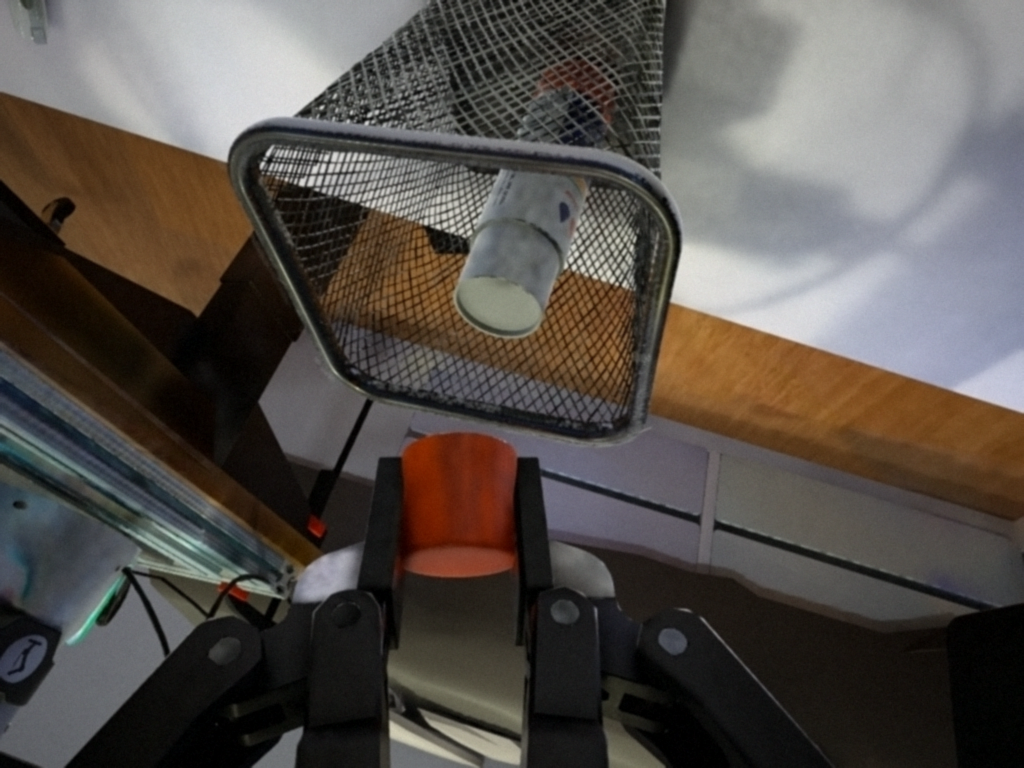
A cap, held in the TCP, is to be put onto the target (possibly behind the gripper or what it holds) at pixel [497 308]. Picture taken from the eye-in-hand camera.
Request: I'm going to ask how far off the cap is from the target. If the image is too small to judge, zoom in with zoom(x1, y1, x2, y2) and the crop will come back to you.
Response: zoom(290, 180, 730, 620)
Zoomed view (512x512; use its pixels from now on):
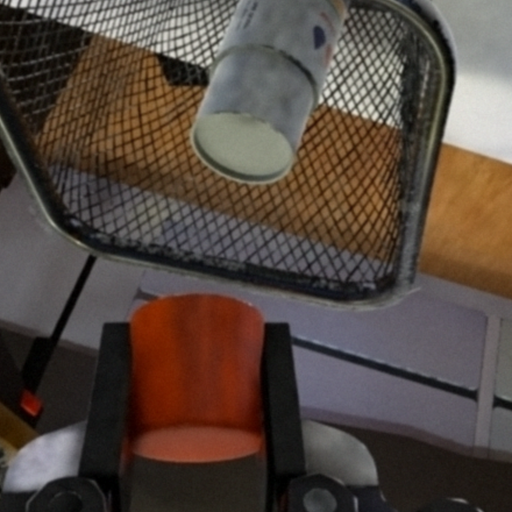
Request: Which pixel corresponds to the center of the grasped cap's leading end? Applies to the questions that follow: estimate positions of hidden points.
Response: (197, 322)
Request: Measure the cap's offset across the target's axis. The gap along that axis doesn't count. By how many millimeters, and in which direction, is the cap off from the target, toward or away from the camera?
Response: 10 mm away from the camera
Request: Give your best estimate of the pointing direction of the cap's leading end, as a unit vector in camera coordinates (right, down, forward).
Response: [-0.03, -0.86, 0.51]
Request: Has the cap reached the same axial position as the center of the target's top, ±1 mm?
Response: No
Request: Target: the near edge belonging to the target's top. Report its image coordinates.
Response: (252, 115)
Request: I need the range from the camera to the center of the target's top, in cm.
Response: 16.2 cm
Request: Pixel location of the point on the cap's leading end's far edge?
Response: (188, 347)
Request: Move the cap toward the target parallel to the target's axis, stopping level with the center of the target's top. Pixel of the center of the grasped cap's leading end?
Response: (248, 180)
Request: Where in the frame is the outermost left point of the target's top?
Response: (190, 130)
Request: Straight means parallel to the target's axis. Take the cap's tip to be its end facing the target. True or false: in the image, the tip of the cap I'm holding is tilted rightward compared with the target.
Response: False
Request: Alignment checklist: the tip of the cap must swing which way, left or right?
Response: right
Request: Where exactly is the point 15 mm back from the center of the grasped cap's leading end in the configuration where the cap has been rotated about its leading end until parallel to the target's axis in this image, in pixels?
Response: (173, 389)
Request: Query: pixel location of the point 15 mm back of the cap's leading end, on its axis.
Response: (197, 393)
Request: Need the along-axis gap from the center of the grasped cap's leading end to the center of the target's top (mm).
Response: 39
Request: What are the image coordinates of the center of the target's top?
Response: (241, 149)
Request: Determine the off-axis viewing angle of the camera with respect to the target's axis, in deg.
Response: 52
